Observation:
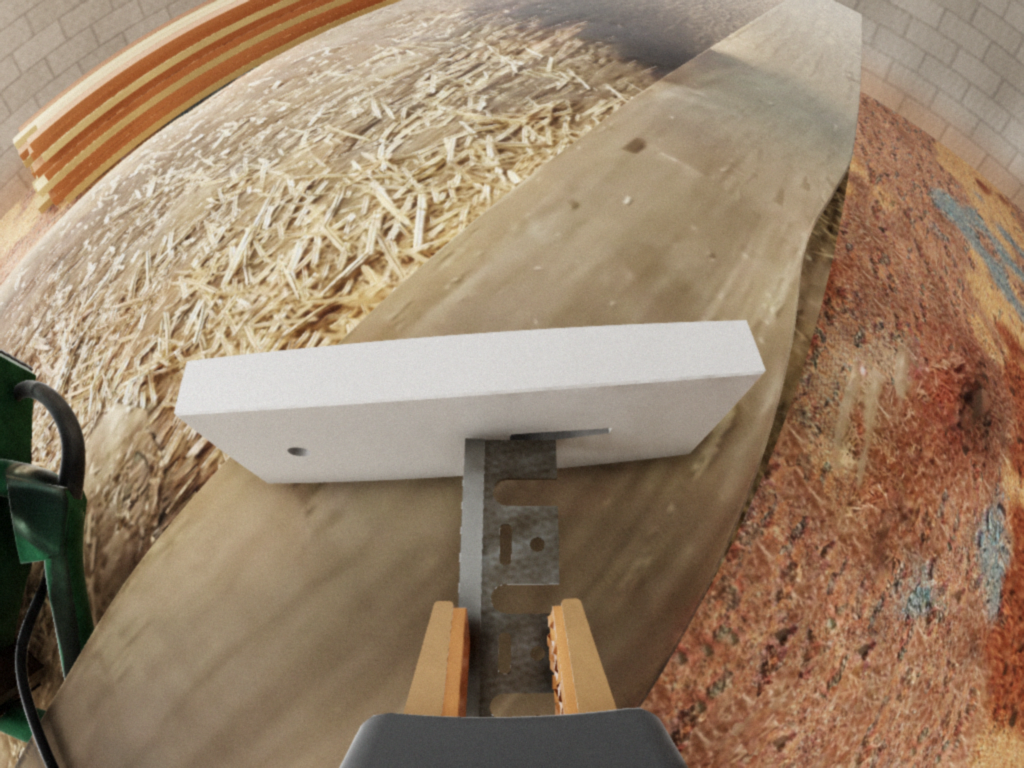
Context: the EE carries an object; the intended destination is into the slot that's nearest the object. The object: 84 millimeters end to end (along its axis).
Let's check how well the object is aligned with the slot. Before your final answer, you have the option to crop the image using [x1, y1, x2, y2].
[290, 328, 730, 768]
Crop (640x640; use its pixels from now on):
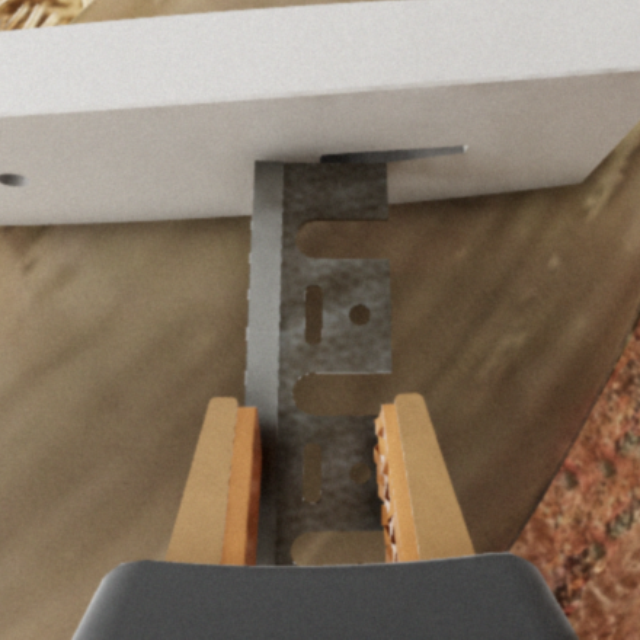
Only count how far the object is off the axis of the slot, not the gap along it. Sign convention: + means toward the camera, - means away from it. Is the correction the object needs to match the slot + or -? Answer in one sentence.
The correction is -.
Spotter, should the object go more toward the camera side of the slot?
No
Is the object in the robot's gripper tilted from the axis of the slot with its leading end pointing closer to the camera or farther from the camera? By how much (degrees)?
farther, 1 degree
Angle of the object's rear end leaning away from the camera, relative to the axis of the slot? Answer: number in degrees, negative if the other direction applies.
-1
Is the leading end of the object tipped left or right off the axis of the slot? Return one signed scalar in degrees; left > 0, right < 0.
-5
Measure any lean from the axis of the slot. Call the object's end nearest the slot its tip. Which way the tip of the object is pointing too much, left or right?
It points too much to the right.
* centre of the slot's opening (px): (393, 156)
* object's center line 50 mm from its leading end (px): (318, 439)
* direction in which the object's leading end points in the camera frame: [0.01, -0.88, 0.48]
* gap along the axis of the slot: 3 mm
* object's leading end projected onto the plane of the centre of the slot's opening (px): (319, 151)
